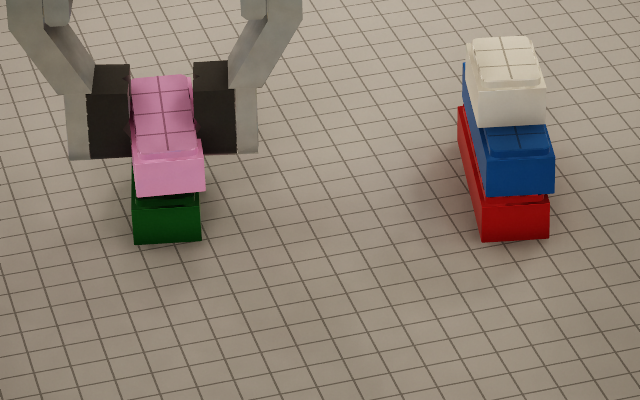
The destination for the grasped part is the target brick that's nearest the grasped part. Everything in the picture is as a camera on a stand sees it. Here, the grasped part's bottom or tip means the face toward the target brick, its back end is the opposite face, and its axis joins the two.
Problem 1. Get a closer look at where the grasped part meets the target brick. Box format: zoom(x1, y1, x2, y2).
zoom(50, 100, 240, 290)
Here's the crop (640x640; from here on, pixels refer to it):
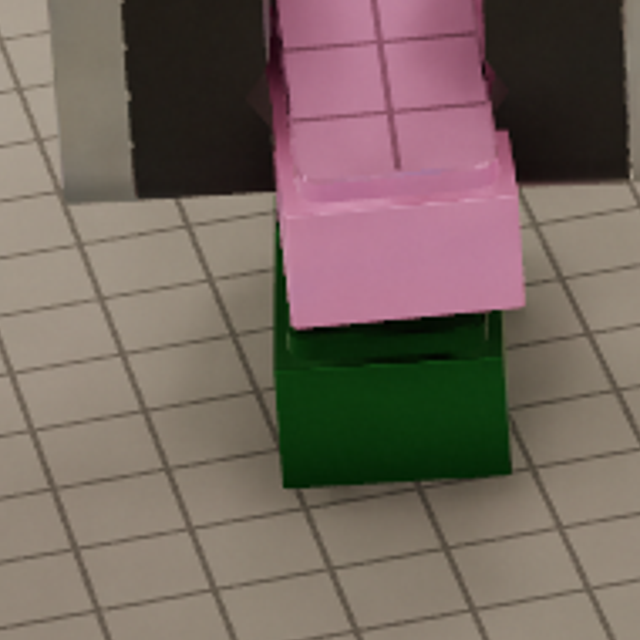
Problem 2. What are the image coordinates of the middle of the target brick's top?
x=384, y=220
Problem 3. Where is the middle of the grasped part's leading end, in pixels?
x=388, y=176
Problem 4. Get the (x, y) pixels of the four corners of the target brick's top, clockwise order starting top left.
x=285, y=120, x=481, y=108, x=488, y=325, x=283, y=337
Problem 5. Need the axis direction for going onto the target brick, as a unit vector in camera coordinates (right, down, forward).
[0.03, 0.85, 0.52]
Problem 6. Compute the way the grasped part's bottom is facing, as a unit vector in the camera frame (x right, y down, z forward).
[0.01, 0.78, 0.63]
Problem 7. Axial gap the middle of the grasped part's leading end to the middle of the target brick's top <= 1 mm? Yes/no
No
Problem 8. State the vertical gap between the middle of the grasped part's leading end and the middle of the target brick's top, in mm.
5 mm
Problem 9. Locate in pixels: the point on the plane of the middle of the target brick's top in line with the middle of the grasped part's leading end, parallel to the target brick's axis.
x=393, y=240
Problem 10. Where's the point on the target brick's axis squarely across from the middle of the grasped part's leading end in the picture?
x=379, y=156
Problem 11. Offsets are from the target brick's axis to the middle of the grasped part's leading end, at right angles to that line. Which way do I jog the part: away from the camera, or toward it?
away
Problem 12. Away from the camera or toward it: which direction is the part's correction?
Away from the camera.
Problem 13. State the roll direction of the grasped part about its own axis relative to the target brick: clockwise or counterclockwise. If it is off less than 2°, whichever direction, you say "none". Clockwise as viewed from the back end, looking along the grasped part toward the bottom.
Counterclockwise
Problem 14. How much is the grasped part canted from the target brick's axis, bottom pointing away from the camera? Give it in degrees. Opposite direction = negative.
7
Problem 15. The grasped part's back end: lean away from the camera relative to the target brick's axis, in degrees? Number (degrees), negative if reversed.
-7
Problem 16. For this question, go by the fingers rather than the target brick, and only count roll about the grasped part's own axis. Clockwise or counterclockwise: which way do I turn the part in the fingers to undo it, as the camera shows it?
clockwise
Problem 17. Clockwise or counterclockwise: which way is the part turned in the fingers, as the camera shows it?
counterclockwise
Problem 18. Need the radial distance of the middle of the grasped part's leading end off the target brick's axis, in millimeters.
3 mm
